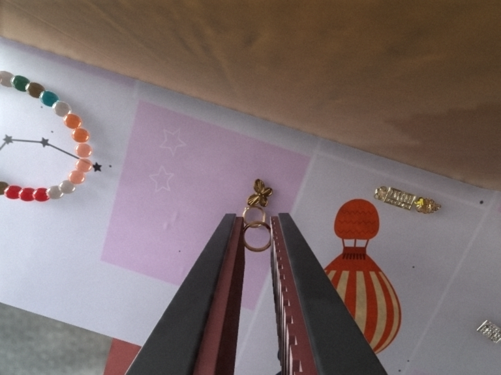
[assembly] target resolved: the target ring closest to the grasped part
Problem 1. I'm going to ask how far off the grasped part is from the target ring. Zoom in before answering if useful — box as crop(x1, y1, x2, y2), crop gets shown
crop(200, 170, 300, 270)
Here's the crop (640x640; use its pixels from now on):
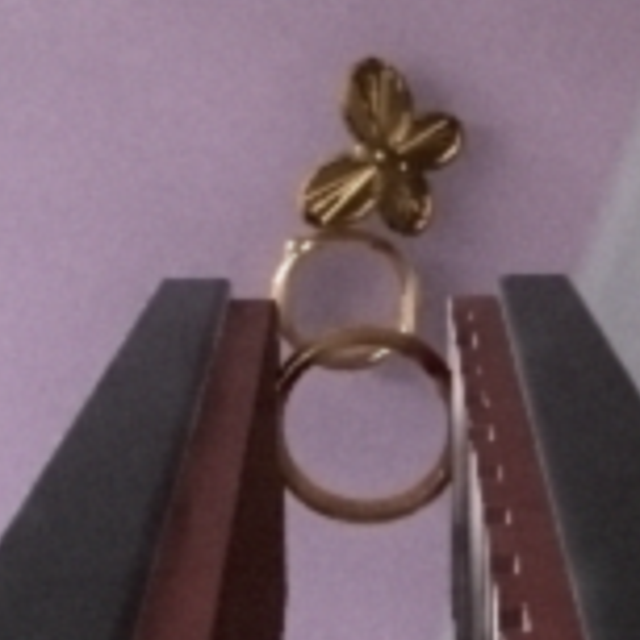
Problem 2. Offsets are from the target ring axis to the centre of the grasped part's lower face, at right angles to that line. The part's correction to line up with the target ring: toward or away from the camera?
Away
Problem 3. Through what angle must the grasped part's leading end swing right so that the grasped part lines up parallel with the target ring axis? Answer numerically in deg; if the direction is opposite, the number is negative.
0
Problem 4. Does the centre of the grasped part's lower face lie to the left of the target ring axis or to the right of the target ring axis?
right
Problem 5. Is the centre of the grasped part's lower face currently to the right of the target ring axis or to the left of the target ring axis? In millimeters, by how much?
2.6 mm right
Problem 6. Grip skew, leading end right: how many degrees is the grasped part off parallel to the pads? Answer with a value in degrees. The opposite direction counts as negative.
0
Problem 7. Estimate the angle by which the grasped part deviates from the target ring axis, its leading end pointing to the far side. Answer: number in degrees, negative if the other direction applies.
0
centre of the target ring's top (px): [341, 300]
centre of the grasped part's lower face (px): [370, 415]
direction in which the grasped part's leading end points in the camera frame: [0.03, -0.15, 0.99]
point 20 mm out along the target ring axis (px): [334, 377]
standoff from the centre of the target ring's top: 33.2 mm
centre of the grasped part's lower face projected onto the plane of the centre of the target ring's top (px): [372, 277]
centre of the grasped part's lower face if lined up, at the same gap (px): [328, 446]
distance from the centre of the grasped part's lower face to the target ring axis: 3.4 mm
